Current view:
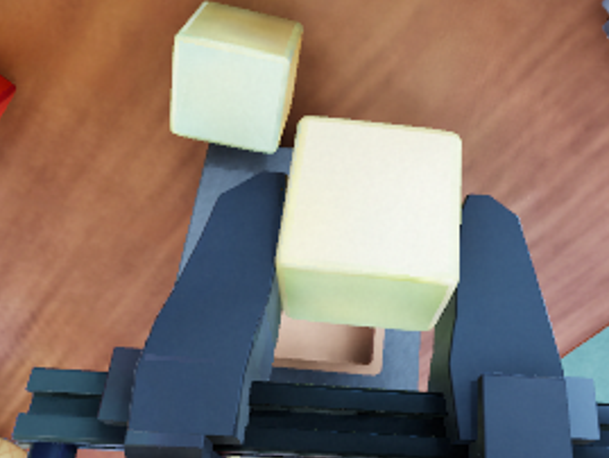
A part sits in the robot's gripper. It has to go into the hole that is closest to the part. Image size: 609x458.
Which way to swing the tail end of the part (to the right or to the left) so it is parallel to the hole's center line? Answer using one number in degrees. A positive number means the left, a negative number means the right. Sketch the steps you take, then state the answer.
Leading end at (364,258)
20 mm back along its center line: (370,216)
If it were straight, that would be at (370,214)
The difference has a component of 0.2 px to the left
At about 5.55 px/mm, that's 0.2 / 5.55 = 0.0 mm
Its tail end leans asin(0.0 / 20) = 0° that way
Answer: 0

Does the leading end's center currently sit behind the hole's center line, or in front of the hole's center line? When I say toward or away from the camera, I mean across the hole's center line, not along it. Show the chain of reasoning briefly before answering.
Leading end at (364,258), hole at (314,297)
Gap along the axis ≈ 38.3 mm
Pushed straight in, it lands at (356,316)
Its miss has a component of 17.6 px toward the viewer
Scale that way ≈ 3.71 px/mm
Offset = 17.6 / 3.71 = 4.7 mm
Answer: in front
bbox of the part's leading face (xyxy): [283, 189, 437, 334]
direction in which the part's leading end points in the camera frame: [-0.09, 0.47, 0.88]
